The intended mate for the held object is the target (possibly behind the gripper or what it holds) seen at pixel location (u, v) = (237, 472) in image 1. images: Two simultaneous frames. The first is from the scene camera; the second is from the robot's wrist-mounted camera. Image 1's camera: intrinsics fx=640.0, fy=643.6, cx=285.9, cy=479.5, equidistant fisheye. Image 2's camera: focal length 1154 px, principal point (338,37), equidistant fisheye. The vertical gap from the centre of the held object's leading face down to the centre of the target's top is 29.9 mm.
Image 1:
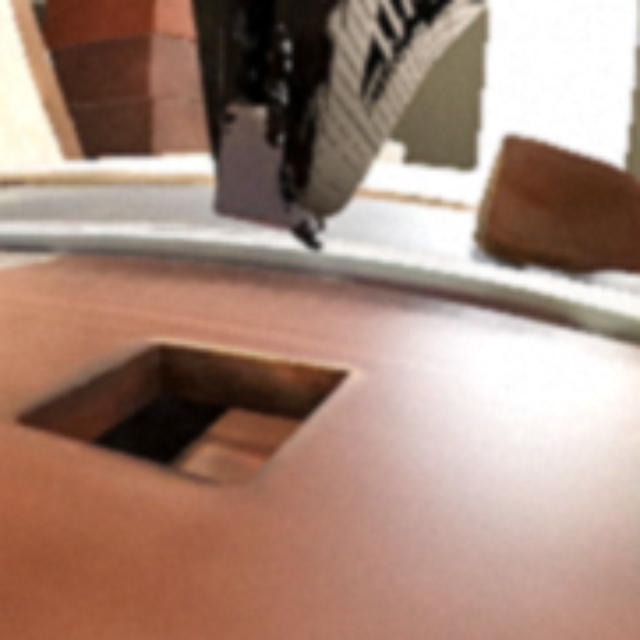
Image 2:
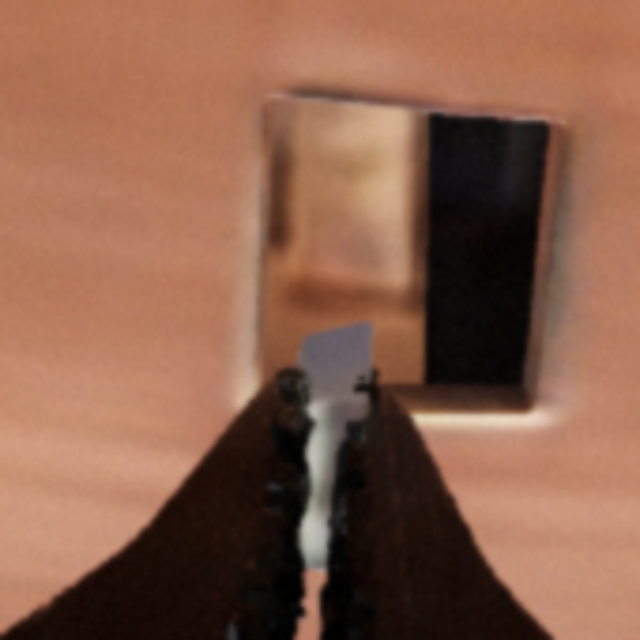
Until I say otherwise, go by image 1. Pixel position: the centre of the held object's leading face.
(271,225)

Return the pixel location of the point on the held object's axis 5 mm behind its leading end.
(277,184)

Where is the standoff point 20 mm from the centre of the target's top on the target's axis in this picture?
(240,318)

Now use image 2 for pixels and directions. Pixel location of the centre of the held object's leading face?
(330,403)

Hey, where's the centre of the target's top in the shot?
(345,239)

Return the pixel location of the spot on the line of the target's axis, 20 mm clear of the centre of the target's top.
(340,291)

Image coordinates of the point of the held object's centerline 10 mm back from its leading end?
(323,470)

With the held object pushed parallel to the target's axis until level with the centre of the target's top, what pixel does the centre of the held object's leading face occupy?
(340,302)

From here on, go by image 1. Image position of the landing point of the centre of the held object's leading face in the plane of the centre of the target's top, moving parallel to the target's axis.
(263,448)

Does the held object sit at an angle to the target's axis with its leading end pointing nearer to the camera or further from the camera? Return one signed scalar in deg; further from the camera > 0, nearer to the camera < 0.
-10

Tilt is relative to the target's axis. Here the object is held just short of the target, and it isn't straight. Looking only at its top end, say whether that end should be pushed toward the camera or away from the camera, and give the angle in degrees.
Toward the camera, 10°

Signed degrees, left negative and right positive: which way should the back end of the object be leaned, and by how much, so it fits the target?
-5°

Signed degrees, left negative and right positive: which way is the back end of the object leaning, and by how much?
+5°

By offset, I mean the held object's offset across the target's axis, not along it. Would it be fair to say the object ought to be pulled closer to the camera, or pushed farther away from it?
pulled

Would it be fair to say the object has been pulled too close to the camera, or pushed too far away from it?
pushed

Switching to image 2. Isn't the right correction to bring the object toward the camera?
Yes
